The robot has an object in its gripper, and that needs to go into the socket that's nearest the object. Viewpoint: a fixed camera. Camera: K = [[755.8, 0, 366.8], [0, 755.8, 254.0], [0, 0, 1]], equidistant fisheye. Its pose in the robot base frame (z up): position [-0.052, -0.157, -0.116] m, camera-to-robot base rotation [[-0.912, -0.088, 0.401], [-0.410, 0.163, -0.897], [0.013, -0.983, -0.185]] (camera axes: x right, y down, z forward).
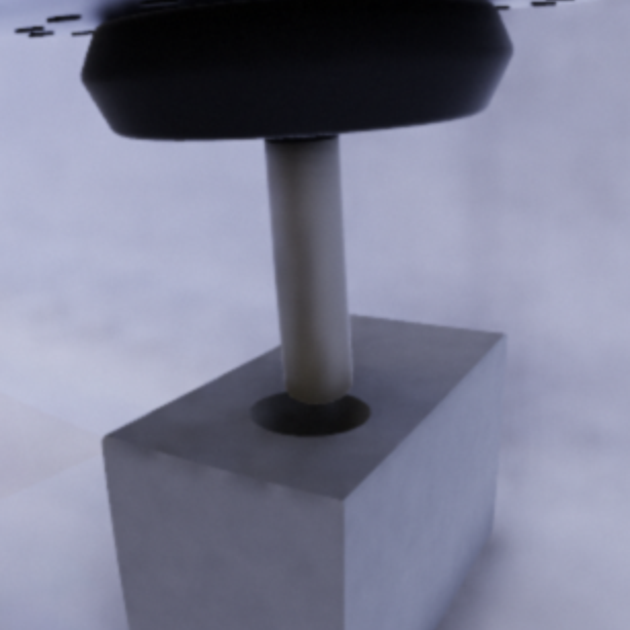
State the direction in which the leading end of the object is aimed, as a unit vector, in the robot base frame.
[-0.02, -0.11, -0.99]
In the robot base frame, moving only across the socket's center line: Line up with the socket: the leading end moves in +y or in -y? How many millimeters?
2.1 mm +y
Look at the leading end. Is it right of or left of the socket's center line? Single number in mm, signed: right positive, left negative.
1.1
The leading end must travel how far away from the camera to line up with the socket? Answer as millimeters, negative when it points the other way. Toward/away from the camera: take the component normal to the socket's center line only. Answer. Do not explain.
-1.8
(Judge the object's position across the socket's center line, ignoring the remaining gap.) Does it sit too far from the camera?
Yes.
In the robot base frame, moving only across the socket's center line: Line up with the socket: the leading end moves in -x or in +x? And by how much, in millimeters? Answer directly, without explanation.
0.1 mm +x
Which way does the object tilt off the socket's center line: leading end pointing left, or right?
Right
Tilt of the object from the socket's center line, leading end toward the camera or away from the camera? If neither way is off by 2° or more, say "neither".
Away
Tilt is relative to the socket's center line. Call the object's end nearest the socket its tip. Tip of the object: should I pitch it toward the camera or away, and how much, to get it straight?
Toward, 5°
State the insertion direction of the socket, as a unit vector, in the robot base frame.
[0.00, 0.00, -1.00]
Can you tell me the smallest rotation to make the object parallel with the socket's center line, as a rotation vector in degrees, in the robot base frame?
[6, -1, 0]
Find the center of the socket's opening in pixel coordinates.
[309, 411]
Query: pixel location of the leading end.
[319, 393]
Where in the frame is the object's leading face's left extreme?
[285, 395]
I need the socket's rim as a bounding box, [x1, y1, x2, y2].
[249, 390, 370, 436]
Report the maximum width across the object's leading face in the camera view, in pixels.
68
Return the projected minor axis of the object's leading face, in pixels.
30
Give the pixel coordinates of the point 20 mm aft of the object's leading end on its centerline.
[307, 222]
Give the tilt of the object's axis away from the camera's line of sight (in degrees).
64
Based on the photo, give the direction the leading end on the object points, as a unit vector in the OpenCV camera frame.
[0.05, 0.96, 0.27]
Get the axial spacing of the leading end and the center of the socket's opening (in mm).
1.5
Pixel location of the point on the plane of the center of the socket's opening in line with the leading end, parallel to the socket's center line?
[319, 405]
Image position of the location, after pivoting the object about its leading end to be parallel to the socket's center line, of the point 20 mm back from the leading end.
[319, 219]
